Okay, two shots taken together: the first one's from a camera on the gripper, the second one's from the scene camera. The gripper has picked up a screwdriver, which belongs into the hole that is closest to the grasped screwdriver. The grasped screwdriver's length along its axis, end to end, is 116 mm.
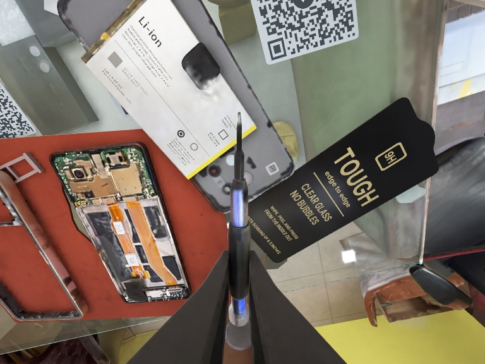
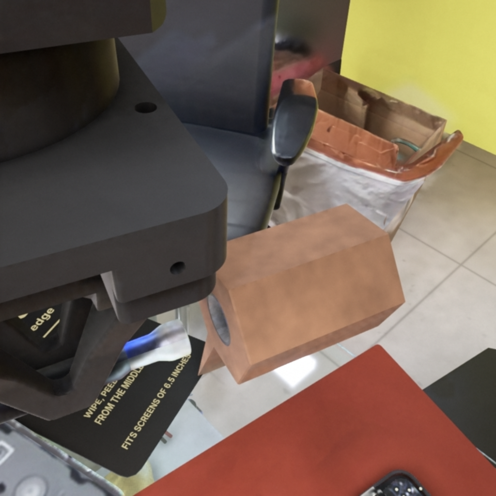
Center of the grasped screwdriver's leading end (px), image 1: (239, 316)
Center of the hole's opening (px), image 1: (240, 332)
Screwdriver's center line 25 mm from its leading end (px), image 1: (239, 287)
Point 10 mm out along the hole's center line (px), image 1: (240, 322)
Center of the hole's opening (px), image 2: (218, 318)
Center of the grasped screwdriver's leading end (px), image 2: (184, 336)
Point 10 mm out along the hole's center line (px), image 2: (190, 329)
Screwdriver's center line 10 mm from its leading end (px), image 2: (155, 346)
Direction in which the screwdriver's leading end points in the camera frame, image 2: [0.89, -0.29, 0.34]
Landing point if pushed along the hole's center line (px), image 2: (219, 323)
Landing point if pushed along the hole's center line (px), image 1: (239, 329)

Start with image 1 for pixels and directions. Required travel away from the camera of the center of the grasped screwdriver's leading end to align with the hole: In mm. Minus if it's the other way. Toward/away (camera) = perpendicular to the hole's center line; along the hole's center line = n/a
-1.8

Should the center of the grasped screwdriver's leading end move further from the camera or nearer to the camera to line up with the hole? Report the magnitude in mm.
Nearer, 1.8 mm

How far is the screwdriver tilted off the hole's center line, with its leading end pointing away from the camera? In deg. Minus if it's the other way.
0

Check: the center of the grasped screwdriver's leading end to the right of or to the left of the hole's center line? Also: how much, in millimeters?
Left, 0.5 mm
